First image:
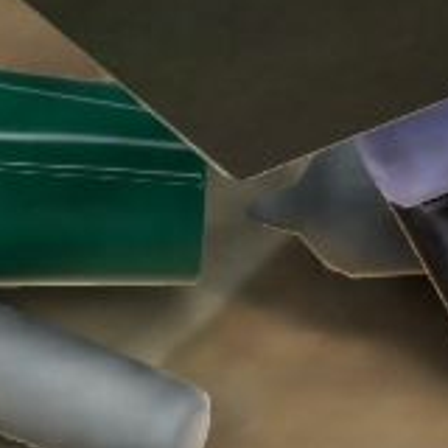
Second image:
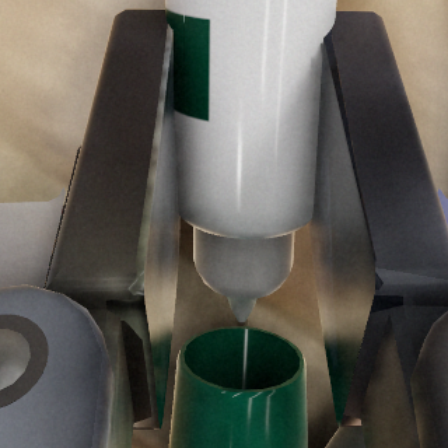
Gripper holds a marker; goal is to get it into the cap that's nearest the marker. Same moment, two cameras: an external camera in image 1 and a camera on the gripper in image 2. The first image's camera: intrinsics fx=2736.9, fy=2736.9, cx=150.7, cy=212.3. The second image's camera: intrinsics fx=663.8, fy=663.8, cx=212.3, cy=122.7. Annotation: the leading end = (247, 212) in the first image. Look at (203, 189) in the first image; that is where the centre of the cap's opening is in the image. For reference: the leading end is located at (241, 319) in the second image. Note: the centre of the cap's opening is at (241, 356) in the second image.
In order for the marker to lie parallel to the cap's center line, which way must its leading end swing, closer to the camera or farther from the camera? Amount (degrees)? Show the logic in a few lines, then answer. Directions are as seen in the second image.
If it were straight, the marker would be seen about 63° from end-on
It's seen about 54° from end-on
Its back end leans 63 - 54 = 9° closer to the camera, so its leading end points farther from the camera
So: closer, 9°
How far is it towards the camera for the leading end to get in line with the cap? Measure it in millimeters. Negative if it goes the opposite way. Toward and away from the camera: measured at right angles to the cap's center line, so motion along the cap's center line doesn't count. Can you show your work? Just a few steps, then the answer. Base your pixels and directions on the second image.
The second image: leading end at (241, 319), cap at (241, 356)
The first image: leading end at (247, 212), cap at (203, 189)
Let g be the gap along the axis, d the offset away from the second image's camera, and s the offset to the right in the second image
s ≈ -0.3 mm
In the second image it looks 4.3 mm out along the axis: 0.86 g + 0.5 d = 4.3
In the first image it looks 1.7 mm across the axis (down is positive): 0.84 d + 0.54 s = 1.7
Solving: g = 3.7 mm, d = 2.2 mm
So: 2.2
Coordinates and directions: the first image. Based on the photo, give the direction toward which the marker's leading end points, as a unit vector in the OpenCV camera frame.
[-0.99, 0.08, 0.08]
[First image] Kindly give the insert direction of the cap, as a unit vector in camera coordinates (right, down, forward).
[-1.00, -0.05, 0.00]
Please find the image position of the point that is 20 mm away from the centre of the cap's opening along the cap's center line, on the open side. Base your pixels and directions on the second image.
(250, 198)
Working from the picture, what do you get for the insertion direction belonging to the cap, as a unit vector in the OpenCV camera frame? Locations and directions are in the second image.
[-0.04, 0.98, 0.19]
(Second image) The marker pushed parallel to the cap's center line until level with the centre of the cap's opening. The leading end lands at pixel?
(239, 347)
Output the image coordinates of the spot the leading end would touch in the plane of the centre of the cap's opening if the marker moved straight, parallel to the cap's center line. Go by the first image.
(201, 210)
